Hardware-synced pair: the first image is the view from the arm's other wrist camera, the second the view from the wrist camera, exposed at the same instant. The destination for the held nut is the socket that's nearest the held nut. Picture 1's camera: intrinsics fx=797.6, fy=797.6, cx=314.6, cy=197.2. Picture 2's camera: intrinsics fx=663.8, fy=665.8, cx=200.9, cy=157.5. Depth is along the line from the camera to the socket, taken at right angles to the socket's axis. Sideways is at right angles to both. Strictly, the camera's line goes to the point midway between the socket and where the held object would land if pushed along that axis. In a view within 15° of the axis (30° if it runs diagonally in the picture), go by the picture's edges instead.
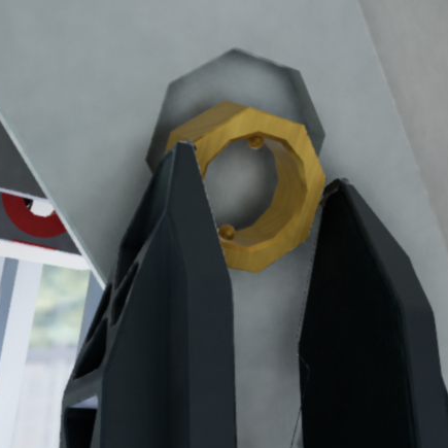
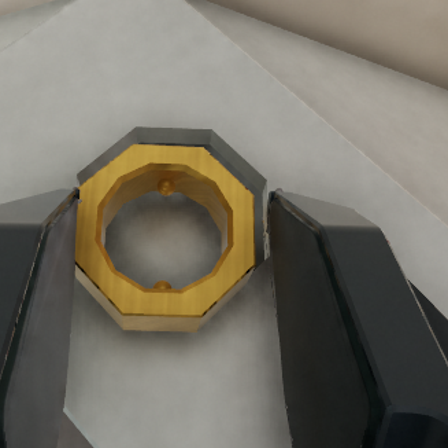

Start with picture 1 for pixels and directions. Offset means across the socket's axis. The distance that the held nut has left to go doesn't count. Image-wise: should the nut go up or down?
Up
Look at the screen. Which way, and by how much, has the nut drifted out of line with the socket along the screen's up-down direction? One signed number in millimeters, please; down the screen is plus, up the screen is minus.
+6.5 mm
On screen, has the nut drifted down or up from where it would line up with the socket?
Down
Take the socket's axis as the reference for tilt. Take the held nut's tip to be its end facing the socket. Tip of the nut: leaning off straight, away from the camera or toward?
Toward
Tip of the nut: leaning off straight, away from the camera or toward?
Toward
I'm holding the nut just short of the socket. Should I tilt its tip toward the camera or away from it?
Away from the camera.
